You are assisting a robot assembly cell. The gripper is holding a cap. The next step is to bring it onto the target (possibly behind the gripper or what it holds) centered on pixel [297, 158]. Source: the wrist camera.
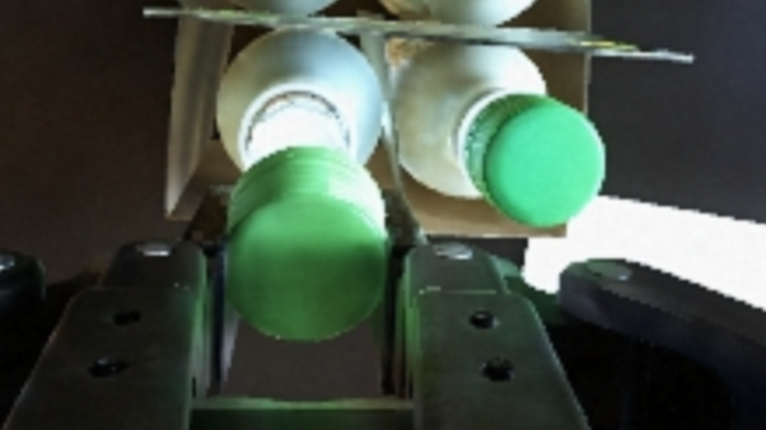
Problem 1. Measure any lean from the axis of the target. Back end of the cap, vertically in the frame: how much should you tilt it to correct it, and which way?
12°, up

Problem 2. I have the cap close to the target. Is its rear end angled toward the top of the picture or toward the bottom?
Bottom

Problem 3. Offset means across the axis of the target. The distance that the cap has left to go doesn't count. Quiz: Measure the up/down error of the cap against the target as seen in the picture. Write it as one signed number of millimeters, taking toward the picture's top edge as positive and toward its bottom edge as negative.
-5.3 mm

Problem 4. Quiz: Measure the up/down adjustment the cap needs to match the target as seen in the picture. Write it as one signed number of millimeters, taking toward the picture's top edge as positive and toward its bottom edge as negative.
+5.3 mm

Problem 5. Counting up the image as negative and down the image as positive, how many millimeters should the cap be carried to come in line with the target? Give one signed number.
-5.3 mm

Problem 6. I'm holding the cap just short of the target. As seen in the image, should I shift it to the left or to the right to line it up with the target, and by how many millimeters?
To the left, 1.7 mm

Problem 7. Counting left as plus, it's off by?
-1.7 mm
